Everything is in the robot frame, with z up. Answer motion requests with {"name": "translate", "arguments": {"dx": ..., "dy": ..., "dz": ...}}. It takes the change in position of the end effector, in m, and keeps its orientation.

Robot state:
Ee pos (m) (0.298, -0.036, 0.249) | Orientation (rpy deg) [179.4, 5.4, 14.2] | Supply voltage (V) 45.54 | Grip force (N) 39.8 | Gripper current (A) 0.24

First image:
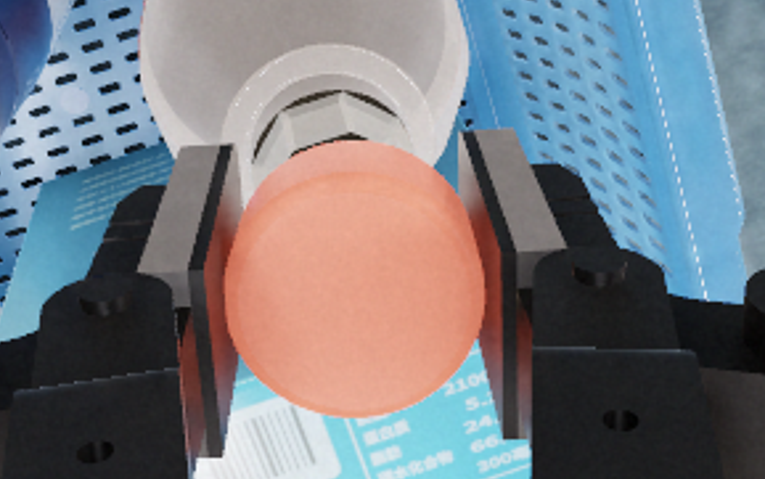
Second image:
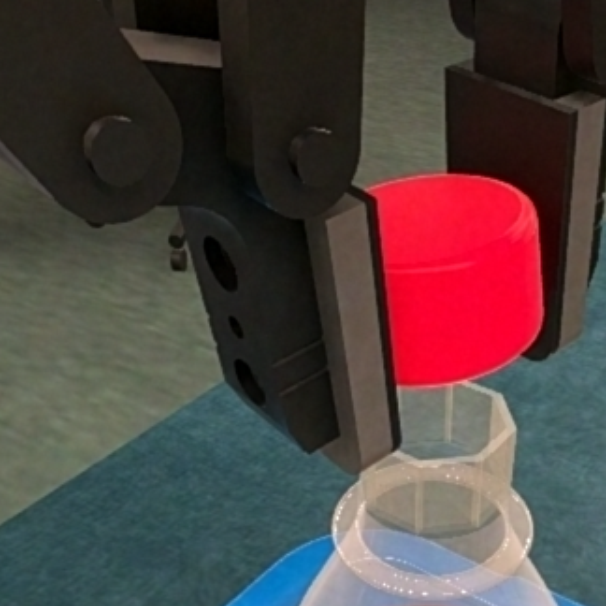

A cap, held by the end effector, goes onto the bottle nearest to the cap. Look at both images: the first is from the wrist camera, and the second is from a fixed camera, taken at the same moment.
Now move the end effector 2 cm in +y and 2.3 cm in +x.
{"name": "translate", "arguments": {"dx": 0.023, "dy": 0.020, "dz": 0.000}}
